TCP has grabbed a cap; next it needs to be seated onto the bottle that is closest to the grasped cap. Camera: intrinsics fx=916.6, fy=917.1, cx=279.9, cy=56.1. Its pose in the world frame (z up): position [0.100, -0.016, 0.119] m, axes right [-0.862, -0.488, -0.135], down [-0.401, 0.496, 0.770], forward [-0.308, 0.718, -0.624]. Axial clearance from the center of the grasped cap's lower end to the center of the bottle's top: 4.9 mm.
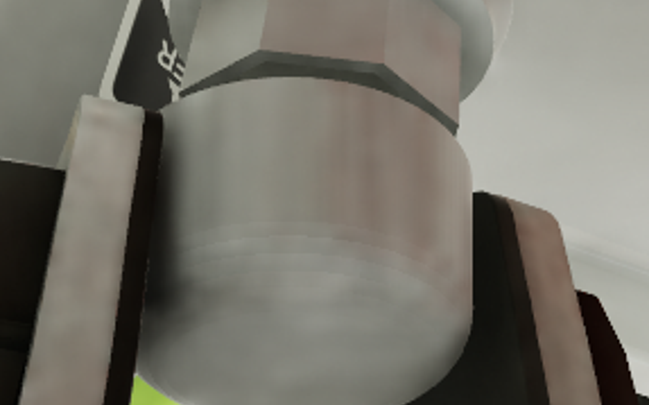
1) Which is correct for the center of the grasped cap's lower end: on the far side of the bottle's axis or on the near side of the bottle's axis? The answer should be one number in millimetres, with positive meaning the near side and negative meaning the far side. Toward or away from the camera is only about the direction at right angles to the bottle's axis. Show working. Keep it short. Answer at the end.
Leading end at (291, 197), bottle at (314, 140)
Gap along the axis ≈ 4.9 mm
Pushed straight on, it lands at (297, 151)
Its miss has a component of 13.0 px to the far side
Scale that way ≈ 5.99 px/mm
Offset = 13.0 / 5.99 = 2.2 mm
Answer: -2.2
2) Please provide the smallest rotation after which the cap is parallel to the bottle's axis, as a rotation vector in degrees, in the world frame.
[-7, 4, 0]
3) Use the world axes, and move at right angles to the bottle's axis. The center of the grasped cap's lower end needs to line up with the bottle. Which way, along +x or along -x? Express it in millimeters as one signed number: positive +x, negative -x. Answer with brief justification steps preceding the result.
Move right ≈ 1.4 mm, along [-0.90, -0.44, 0.00]
Move to the far side ≈ -2.2 mm, along [-0.44, 0.90, 0.00]
x: 1.4 × -0.9 + -2.2 × -0.44 = -0.3 mm
Answer: -0.3
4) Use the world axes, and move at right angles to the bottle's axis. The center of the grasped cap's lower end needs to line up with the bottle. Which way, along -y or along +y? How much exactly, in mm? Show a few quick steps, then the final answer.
Move right ≈ 1.4 mm, along [-0.90, -0.44, 0.00]
Move to the far side ≈ -2.2 mm, along [-0.44, 0.90, 0.00]
y: 1.4 × -0.44 + -2.2 × 0.9 = -2.6 mm
Answer: 2.6 mm -y
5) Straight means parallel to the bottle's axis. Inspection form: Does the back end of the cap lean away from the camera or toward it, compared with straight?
The back end leans 5° toward the camera.
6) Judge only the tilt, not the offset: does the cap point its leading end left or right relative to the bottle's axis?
Left
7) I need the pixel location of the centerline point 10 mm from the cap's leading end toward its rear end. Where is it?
(290, 298)
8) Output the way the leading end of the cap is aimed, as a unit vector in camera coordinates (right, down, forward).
[0.01, -0.73, 0.69]
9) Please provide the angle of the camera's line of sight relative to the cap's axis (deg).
55
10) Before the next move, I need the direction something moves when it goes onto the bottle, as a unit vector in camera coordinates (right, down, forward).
[0.14, -0.77, 0.62]
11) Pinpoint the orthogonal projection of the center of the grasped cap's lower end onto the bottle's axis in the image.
(308, 186)
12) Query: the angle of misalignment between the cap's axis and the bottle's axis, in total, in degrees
8
